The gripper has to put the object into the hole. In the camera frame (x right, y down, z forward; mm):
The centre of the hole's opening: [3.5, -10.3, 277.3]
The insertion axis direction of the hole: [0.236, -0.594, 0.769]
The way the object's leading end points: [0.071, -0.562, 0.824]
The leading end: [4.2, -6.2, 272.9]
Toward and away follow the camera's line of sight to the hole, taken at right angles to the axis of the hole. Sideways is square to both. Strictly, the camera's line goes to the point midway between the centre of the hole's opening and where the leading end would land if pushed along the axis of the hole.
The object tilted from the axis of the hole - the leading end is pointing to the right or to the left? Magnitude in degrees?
8 degrees left
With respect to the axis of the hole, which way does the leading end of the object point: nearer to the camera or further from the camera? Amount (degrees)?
6 degrees further
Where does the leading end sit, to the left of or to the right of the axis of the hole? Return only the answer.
Right
